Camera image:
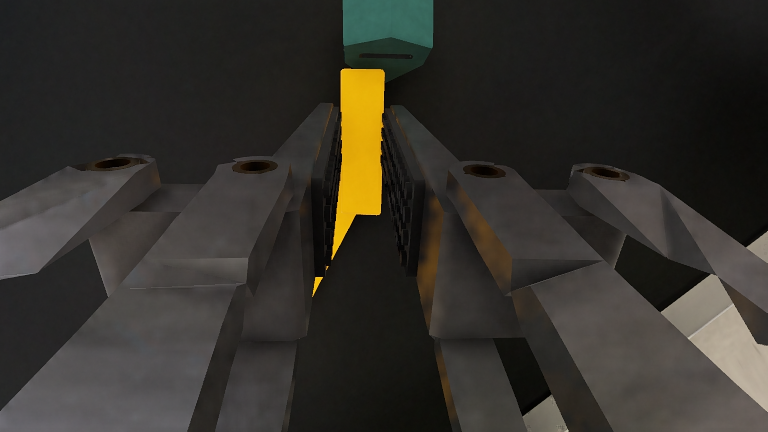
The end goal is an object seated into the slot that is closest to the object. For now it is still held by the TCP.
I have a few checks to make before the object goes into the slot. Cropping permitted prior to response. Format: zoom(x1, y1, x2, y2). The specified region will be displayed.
zoom(200, 0, 460, 260)
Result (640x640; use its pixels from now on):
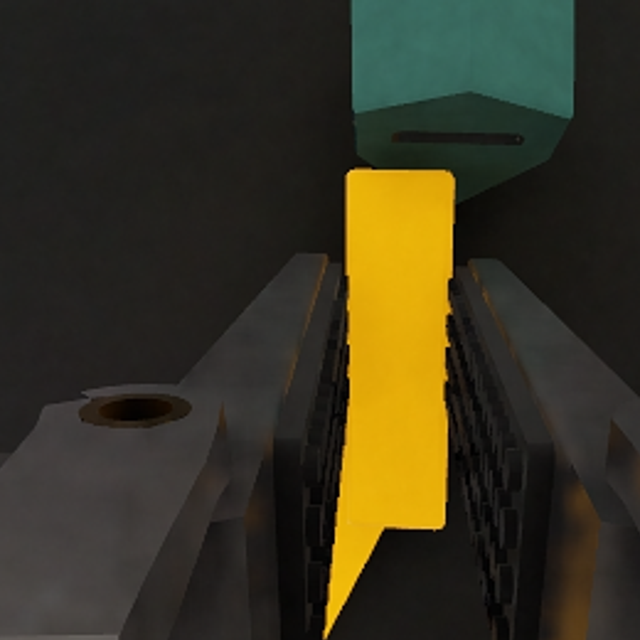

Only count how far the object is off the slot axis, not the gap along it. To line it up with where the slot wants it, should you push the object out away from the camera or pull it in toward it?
Pull in

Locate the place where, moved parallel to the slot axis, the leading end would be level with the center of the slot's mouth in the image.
[400, 156]

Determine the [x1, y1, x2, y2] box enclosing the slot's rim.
[397, 131, 518, 144]

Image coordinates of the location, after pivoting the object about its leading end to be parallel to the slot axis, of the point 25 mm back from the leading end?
[401, 351]

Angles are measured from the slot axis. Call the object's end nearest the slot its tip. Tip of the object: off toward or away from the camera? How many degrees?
Toward, 9°

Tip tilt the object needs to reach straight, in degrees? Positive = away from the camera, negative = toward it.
+9°

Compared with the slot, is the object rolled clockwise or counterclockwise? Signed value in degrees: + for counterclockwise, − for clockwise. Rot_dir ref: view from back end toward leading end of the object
9

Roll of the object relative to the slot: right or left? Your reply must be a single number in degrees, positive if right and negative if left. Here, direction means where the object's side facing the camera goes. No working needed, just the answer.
-9

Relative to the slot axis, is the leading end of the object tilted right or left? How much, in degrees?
1 degree right

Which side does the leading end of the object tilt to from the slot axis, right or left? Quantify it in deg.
1 degree right

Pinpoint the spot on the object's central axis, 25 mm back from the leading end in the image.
[397, 352]

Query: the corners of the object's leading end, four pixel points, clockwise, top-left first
[344, 168], [452, 169], [454, 172], [349, 171]

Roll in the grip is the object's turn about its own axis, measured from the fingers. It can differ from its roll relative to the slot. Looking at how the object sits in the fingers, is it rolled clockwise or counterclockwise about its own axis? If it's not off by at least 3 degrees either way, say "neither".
counterclockwise

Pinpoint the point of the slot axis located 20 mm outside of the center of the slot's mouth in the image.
[458, 292]

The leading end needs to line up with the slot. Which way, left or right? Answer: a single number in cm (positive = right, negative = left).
0.79

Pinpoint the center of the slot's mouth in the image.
[458, 138]

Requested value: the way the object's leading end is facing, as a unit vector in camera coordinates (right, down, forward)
[0.03, -0.97, -0.23]

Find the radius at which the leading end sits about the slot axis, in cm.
1.08
